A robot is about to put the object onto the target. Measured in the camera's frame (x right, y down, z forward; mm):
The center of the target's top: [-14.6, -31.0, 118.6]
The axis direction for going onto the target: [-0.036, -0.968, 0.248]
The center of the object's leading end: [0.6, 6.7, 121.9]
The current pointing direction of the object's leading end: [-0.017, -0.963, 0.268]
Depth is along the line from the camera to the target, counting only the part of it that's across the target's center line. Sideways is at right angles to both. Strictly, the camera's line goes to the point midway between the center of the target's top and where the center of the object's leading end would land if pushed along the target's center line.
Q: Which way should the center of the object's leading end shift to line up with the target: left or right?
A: left

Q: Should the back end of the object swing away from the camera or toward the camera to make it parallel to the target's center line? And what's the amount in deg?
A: away, 1 deg

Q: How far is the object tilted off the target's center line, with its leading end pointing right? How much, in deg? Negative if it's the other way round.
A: 1

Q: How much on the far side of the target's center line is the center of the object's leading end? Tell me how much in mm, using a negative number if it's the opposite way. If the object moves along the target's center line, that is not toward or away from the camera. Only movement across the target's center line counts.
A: 11.8
